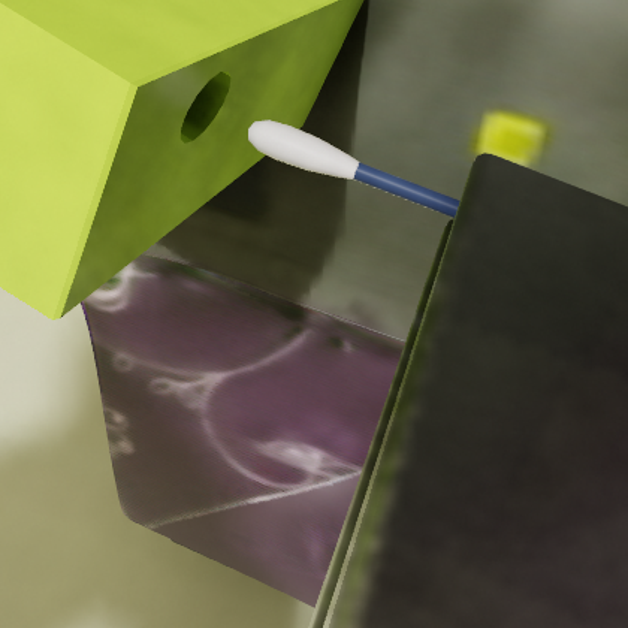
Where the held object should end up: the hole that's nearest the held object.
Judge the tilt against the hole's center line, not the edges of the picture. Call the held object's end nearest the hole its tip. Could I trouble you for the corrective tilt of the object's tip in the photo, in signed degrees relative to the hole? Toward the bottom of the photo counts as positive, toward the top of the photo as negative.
-11°

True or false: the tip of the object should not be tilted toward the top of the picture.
False

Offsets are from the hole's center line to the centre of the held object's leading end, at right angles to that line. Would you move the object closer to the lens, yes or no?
Yes
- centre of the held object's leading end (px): [248, 129]
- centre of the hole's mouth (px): [206, 107]
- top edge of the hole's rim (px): [228, 71]
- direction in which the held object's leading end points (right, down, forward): [-0.93, -0.36, 0.03]

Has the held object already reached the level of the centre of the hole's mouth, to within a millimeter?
no
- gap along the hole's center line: 4.3 mm
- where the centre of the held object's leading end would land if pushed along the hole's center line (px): [219, 111]
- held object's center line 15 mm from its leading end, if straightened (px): [347, 190]
